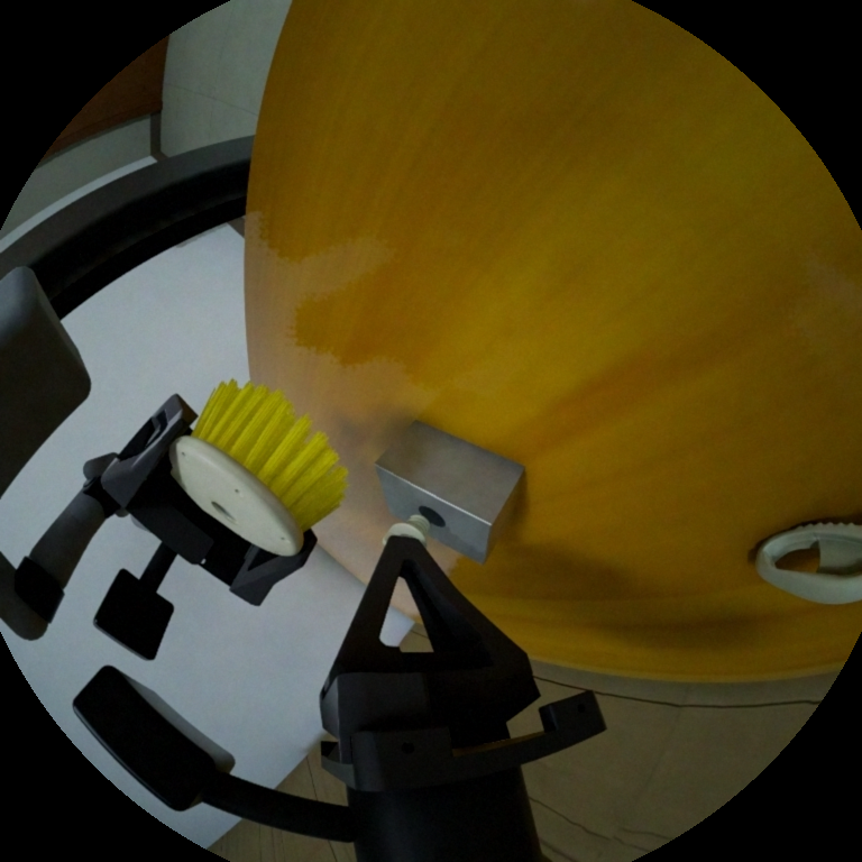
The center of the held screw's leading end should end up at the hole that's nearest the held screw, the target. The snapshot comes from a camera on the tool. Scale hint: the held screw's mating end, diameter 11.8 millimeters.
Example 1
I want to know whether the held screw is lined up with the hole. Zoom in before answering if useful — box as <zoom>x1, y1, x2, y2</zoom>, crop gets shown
<zoom>370, 490, 490, 610</zoom>
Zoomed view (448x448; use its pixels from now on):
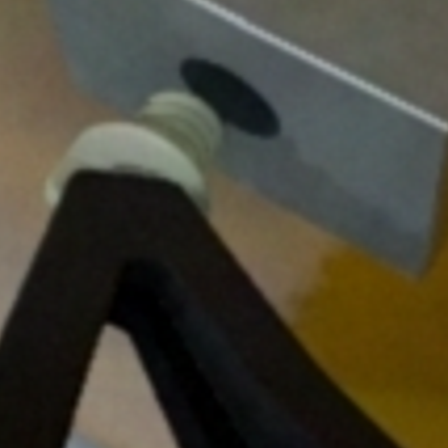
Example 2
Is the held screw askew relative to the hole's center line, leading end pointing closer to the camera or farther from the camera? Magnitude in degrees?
Farther, 26°
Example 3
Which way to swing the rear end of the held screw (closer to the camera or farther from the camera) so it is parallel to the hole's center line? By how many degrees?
Farther, 26°
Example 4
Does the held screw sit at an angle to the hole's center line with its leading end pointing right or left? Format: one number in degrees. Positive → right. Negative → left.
-2
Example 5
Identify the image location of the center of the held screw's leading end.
(186, 120)
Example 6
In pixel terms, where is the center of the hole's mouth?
(229, 98)
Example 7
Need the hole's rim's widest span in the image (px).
121 px
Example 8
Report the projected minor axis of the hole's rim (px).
45 px
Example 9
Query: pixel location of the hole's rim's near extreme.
(244, 79)
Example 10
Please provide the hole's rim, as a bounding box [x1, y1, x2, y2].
[179, 57, 281, 138]
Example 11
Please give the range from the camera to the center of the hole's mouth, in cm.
17.3 cm
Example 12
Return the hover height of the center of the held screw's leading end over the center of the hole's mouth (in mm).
6.5 mm
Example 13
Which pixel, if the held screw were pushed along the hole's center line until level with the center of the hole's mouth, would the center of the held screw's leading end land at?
(212, 85)
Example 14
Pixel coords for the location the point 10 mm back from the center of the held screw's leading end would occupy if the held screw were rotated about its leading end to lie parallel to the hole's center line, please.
(144, 175)
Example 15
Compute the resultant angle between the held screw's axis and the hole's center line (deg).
26°
